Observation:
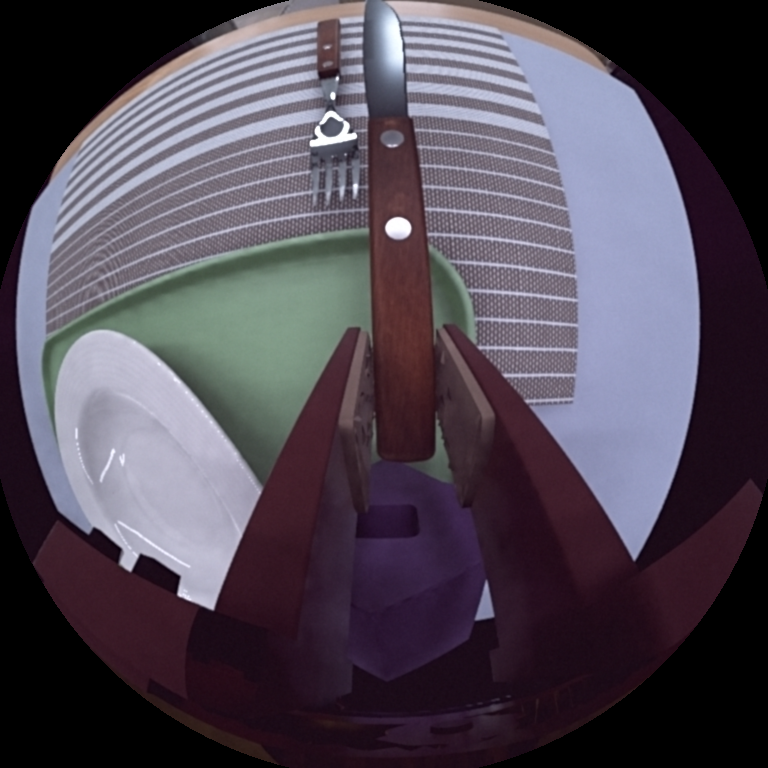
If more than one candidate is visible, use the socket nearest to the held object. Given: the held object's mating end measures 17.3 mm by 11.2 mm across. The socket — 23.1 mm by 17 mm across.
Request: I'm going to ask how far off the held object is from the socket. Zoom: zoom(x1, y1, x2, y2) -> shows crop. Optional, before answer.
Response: zoom(140, 240, 550, 650)
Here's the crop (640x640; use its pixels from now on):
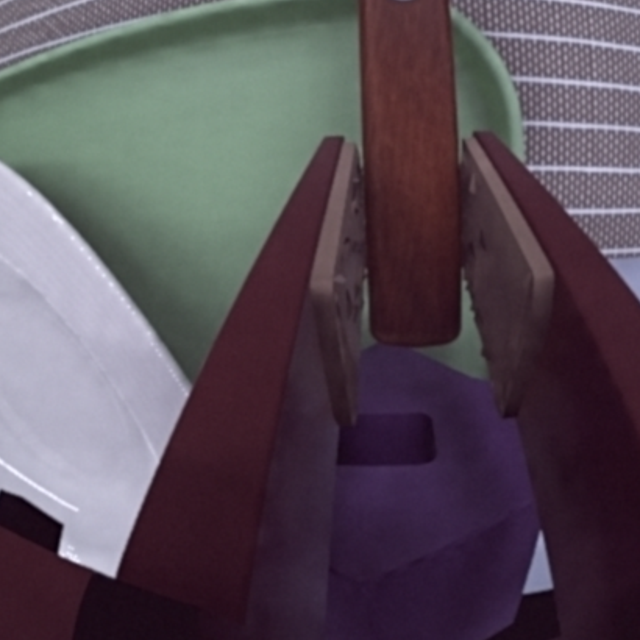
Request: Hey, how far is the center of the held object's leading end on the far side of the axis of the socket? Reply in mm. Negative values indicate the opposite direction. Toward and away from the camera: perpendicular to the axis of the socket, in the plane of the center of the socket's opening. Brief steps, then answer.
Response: Leading end at (415, 338), socket at (377, 438)
Gap along the axis ≈ 19.3 mm
Pushed straight in, it lands at (418, 417)
Its miss has a component of 17.4 px away from the camera
Scale that way ≈ 2.9 px/mm
Offset = 17.4 / 2.9 = 6.0 mm
Answer: 6.0
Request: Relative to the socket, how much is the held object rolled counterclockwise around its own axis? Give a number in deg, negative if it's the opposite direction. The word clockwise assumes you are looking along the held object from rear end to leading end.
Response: -1
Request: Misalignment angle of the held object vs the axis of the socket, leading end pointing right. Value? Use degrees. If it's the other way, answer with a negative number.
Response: -1
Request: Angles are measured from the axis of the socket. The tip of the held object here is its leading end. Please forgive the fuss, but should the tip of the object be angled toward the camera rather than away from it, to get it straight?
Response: Yes
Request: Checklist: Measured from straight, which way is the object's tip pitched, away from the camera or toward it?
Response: The tip is pitched 5° away from the camera.
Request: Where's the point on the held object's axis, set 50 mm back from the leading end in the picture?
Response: (407, 64)
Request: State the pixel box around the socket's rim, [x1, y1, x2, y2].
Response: [313, 411, 437, 464]
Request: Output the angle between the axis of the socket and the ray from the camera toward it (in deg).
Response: 51°
